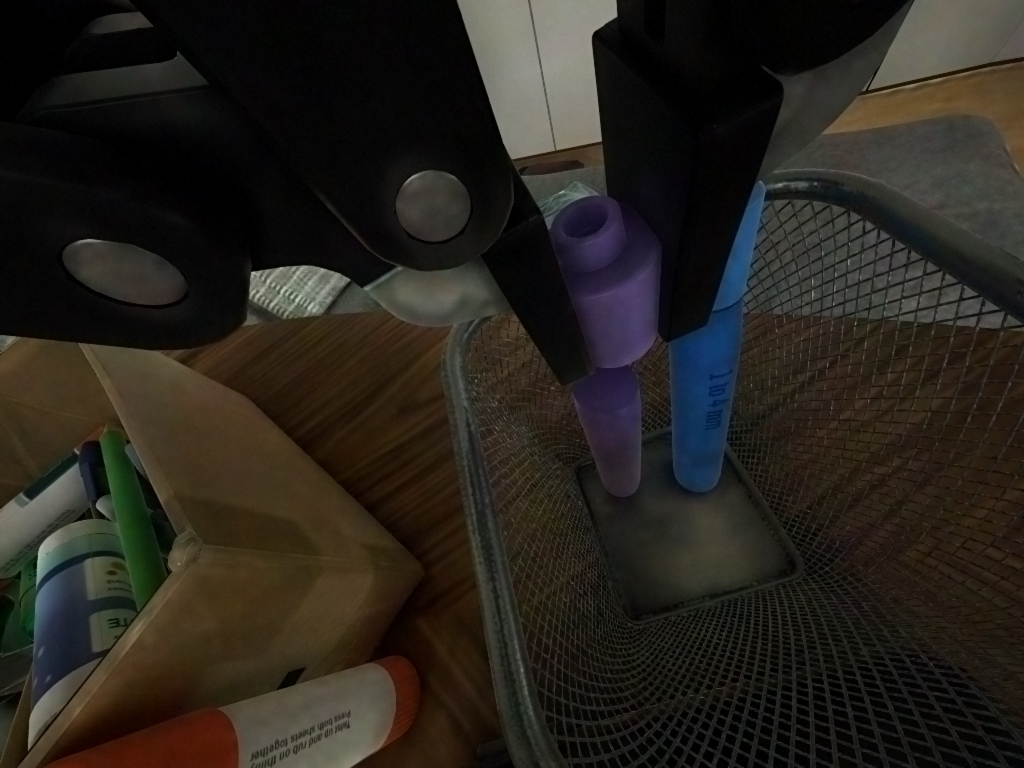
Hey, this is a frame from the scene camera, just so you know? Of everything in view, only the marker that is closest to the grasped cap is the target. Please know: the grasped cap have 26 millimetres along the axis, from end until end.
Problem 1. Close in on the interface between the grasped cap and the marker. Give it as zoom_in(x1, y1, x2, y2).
zoom_in(460, 180, 770, 490)
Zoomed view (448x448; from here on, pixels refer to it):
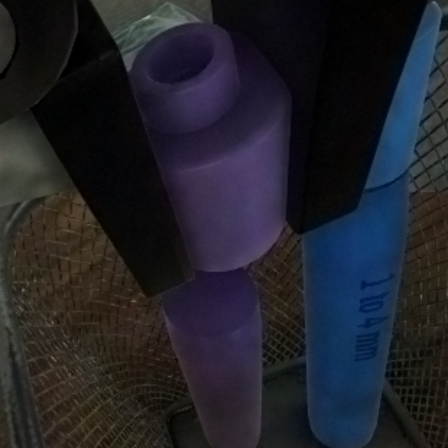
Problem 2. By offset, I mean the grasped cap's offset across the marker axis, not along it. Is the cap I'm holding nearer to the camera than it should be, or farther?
It's nearer than it should be.
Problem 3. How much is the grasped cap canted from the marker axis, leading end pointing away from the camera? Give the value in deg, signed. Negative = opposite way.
+3
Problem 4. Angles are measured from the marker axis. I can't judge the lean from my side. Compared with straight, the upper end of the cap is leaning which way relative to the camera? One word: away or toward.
toward
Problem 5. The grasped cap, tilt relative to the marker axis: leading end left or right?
Right
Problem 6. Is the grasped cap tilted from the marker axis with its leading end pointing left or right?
Right
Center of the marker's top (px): (208, 295)
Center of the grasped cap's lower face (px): (219, 221)
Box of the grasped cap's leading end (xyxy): [159, 172, 285, 274]
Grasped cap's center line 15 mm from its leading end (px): (201, 141)
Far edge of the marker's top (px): (204, 256)
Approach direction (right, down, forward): [0.29, 0.49, 0.82]
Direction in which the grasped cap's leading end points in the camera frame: [0.37, 0.43, 0.82]
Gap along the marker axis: 20.4 mm
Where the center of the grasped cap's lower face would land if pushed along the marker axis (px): (225, 297)
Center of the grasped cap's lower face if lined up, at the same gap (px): (198, 220)
